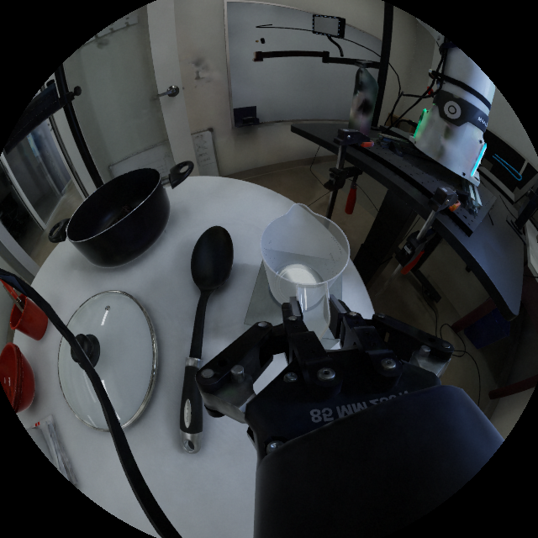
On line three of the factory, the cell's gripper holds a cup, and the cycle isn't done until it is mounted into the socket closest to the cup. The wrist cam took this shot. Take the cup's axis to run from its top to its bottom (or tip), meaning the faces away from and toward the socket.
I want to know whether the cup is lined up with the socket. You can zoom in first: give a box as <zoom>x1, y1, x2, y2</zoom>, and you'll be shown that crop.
<zoom>200, 200, 360, 360</zoom>
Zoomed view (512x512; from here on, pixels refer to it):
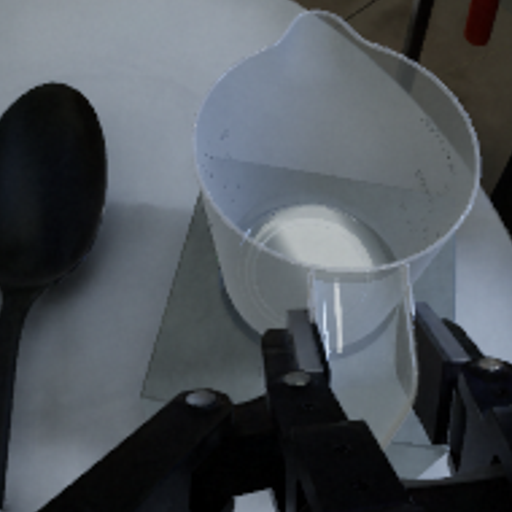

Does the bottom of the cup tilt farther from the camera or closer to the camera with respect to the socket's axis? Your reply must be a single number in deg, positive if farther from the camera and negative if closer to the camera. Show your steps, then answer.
If it were straight, the cup would be seen about 32° from end-on
It's seen about 26° from end-on
Its top leans 32 - 26 = 6° closer to the camera, so its bottom points farther from the camera
Answer: 6

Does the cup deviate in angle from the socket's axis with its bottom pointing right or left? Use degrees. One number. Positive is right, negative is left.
0

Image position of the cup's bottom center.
(310, 273)

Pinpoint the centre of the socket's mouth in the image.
(311, 276)

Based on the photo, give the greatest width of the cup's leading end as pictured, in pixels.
158 px

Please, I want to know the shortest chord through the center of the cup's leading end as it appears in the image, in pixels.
142 px

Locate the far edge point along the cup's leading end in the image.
(324, 207)

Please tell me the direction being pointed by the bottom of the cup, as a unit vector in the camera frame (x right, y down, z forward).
[0.03, 0.51, 0.86]

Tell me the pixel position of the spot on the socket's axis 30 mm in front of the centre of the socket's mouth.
(320, 234)

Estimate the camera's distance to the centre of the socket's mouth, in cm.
26.1 cm

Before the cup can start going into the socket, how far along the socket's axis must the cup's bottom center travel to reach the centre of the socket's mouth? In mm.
8.4 mm

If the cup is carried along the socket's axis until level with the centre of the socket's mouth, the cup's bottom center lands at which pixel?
(308, 284)
